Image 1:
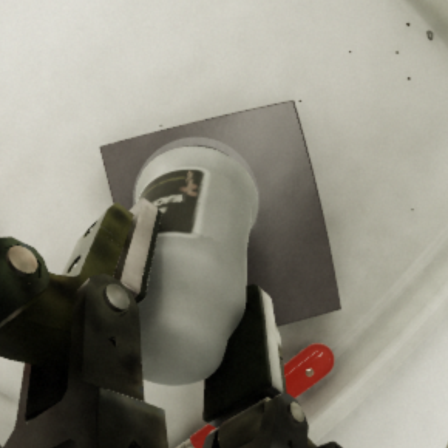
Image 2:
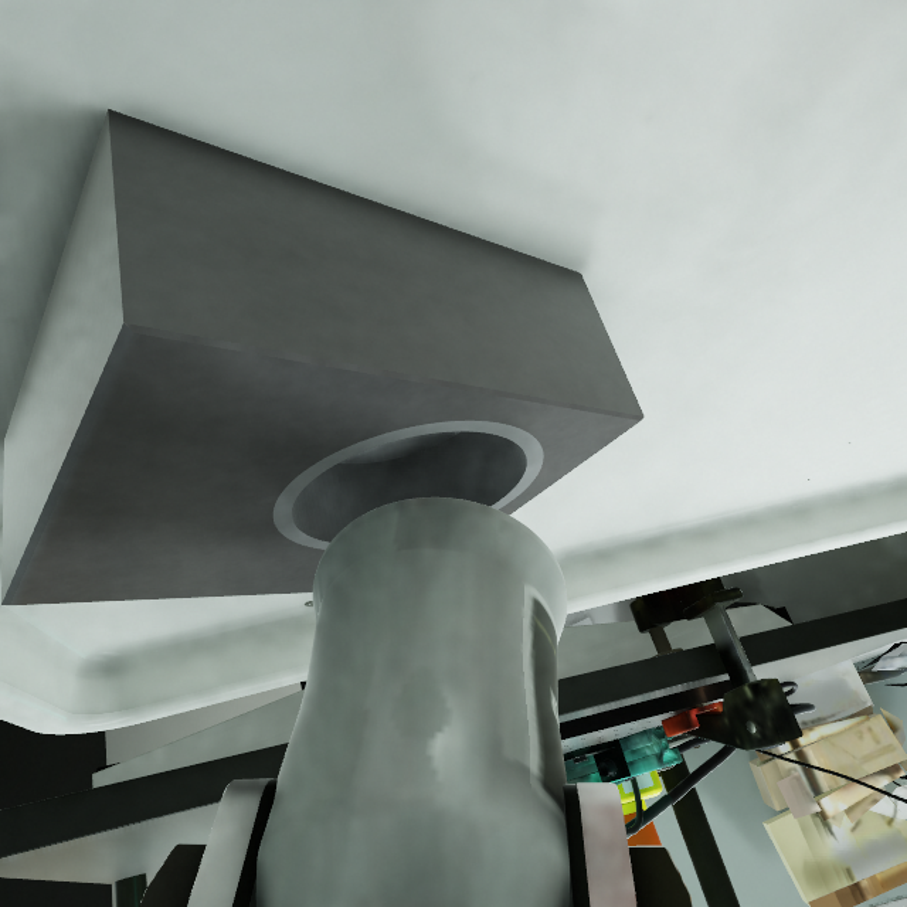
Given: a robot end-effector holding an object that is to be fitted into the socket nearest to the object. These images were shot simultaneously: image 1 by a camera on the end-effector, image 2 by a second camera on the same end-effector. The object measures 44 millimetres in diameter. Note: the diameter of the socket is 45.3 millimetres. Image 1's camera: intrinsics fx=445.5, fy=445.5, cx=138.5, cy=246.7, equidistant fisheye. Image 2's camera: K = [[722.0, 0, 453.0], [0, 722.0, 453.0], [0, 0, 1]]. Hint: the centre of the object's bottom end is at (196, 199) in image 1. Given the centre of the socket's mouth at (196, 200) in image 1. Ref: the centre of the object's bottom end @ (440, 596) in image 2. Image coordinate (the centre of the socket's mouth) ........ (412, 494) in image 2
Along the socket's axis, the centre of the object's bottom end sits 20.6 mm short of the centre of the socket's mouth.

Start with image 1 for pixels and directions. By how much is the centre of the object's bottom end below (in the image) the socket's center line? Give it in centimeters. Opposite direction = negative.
0.0
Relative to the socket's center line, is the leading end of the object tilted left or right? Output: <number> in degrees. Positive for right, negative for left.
8
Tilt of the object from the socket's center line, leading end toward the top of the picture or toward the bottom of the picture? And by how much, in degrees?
34° up
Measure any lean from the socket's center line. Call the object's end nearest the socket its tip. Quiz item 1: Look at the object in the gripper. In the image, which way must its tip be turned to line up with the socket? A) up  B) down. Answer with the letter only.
B
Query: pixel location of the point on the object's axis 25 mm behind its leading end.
(188, 243)
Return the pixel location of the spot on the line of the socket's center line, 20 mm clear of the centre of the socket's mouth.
(198, 198)
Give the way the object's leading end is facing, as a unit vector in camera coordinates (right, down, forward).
[0.21, -0.63, 0.75]
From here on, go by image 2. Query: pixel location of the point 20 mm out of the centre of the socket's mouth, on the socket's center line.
(438, 594)
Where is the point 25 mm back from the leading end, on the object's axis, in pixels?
(430, 713)
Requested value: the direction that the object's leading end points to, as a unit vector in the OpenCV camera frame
[0.04, -0.53, 0.85]
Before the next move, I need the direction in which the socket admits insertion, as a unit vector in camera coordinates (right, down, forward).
[-0.26, -0.86, 0.44]
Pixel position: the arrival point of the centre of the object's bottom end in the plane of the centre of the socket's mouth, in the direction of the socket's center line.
(413, 492)
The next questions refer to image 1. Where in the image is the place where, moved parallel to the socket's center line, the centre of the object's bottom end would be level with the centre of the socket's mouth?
(194, 201)
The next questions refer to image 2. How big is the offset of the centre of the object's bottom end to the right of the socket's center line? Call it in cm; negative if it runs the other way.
0.0
